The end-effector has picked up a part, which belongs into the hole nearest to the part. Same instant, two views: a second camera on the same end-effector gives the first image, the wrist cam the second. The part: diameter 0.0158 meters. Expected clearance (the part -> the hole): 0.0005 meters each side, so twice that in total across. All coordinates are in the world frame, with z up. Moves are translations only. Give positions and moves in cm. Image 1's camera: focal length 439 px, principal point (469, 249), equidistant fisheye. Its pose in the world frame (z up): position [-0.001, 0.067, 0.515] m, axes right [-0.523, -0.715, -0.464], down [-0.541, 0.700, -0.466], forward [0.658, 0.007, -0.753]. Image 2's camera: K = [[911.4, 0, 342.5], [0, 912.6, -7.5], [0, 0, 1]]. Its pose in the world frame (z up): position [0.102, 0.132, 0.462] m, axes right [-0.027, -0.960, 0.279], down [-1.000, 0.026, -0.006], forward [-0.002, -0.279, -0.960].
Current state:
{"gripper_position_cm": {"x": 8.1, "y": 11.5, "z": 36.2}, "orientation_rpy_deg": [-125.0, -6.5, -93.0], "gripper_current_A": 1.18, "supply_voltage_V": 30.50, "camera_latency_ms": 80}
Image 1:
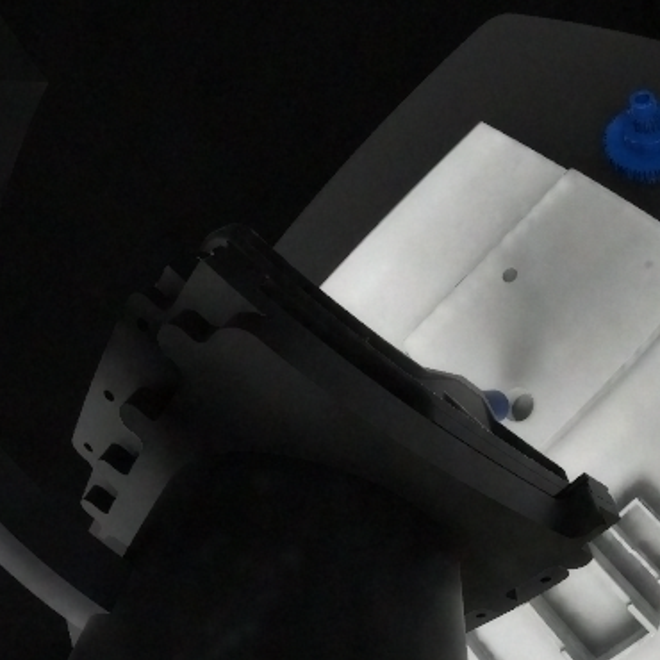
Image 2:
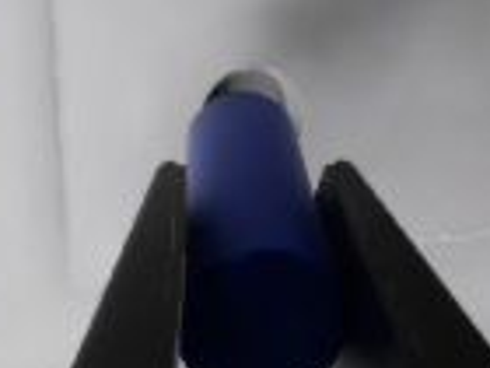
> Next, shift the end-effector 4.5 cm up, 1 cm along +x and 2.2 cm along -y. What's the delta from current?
{"x": 1.0, "y": -2.2, "z": 4.5}
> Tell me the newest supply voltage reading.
30.50 V
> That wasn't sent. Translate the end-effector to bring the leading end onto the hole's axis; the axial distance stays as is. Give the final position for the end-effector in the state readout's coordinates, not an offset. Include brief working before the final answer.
Now at {"x": 8.1, "y": 11.5, "z": 36.2}
Move by {"x": 0.1, "y": -0.5, "z": 0.0}
x: 8.1 + 0.1 = 8.2
y: 11.5 - 0.5 = 11.0
z: 36.2 + 0.0 = 36.2
So: {"x": 8.2, "y": 11.0, "z": 36.2}
